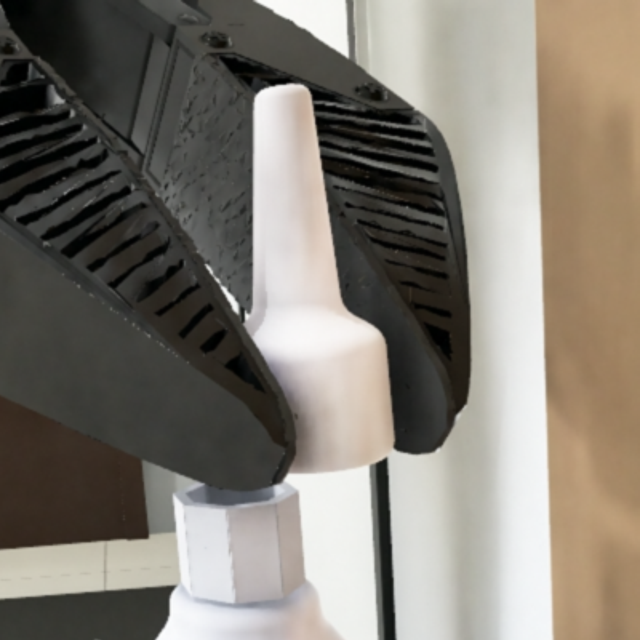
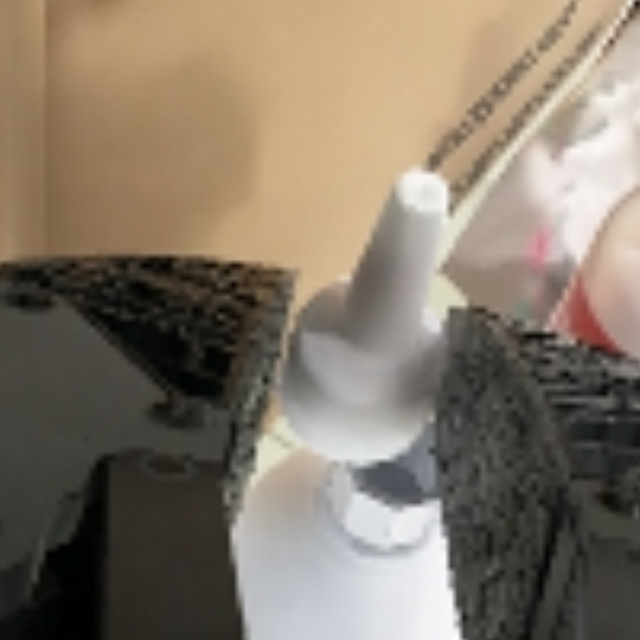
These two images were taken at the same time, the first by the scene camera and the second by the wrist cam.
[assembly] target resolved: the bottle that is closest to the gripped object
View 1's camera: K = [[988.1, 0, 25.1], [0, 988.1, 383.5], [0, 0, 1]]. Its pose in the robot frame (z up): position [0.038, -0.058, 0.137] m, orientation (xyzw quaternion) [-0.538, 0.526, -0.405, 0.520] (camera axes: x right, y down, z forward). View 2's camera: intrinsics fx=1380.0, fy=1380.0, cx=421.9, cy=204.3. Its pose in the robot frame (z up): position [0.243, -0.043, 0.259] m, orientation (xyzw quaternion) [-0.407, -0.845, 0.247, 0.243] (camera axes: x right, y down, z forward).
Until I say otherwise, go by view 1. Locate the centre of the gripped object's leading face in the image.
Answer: [307, 456]
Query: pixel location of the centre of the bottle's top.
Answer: [234, 492]
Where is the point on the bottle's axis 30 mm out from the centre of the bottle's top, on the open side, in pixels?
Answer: [212, 241]
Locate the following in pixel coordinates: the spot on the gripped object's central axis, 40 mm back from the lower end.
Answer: [282, 108]
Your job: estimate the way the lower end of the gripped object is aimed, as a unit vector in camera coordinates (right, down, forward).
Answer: [0.11, 0.98, 0.14]
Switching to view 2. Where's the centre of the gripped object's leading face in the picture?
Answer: [352, 399]
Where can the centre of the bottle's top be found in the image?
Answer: [399, 457]
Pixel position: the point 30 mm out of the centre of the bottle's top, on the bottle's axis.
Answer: [453, 327]
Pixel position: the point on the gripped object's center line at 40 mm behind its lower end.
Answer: [418, 201]
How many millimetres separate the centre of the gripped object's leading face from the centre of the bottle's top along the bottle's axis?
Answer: 3.8 mm
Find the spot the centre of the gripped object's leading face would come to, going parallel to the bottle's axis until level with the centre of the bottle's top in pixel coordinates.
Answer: [347, 414]
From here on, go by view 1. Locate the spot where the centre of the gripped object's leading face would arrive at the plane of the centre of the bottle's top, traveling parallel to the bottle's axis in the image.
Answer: [309, 487]
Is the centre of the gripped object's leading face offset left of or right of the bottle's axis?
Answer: Right
